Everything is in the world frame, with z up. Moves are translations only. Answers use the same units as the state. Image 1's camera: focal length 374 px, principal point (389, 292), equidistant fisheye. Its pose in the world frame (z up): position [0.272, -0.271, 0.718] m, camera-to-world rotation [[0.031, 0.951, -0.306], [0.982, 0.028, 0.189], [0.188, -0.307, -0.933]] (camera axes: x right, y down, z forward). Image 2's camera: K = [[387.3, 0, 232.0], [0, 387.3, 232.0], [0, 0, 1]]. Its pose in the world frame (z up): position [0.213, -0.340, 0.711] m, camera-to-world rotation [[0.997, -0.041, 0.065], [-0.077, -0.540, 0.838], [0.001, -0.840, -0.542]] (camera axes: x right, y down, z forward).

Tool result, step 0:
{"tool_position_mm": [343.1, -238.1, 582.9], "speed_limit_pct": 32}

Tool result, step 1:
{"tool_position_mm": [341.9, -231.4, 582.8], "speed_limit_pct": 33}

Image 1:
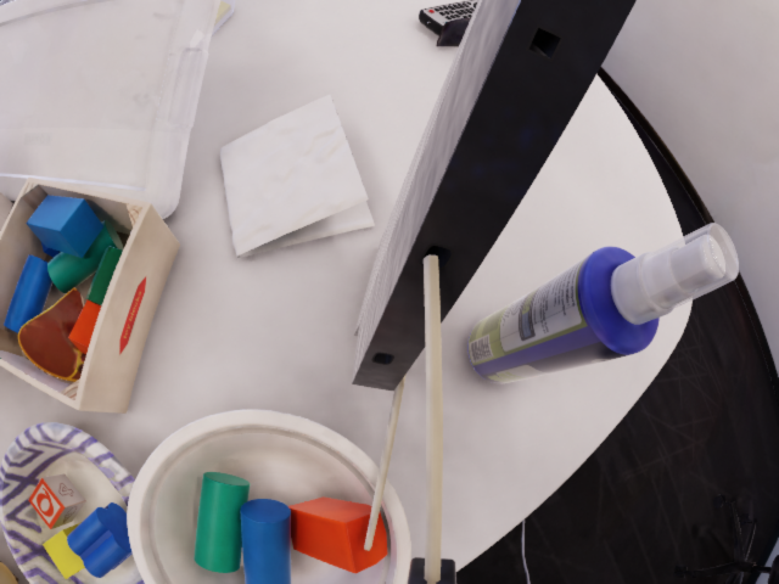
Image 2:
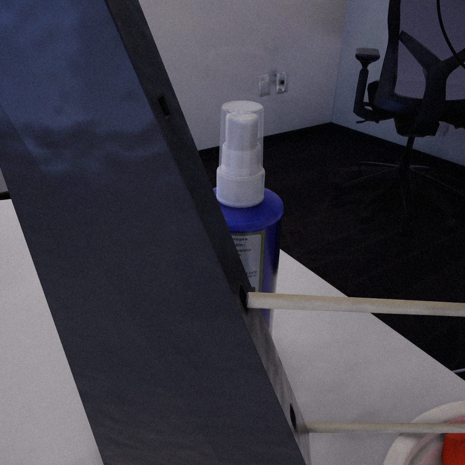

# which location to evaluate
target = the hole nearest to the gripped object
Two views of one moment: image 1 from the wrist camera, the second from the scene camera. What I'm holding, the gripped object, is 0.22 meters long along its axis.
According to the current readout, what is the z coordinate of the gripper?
582.8

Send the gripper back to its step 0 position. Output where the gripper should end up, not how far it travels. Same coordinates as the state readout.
[343.1, -238.1, 582.9]
